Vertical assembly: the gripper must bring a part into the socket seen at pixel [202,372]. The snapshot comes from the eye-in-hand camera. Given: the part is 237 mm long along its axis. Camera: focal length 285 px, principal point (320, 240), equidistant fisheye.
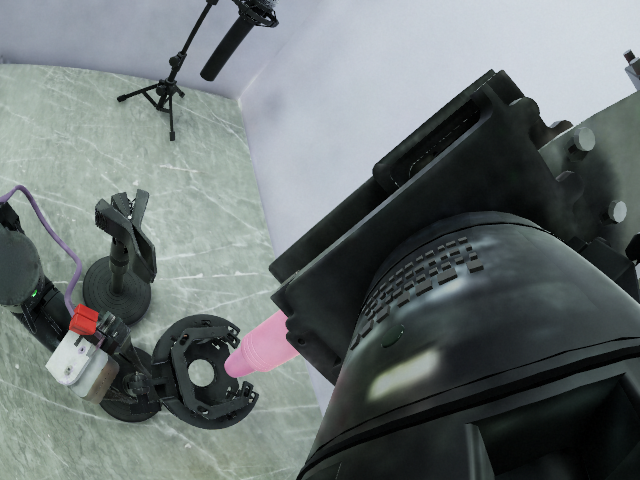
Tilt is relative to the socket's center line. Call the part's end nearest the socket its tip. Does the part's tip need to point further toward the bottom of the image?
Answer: No

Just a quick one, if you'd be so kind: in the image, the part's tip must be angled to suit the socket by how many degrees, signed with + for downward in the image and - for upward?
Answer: -14.3°

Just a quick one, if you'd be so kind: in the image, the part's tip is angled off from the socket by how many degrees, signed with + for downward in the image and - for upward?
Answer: +14.3°

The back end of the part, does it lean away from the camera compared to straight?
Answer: Yes

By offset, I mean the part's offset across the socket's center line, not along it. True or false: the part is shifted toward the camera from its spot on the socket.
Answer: False

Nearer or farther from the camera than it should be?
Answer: farther
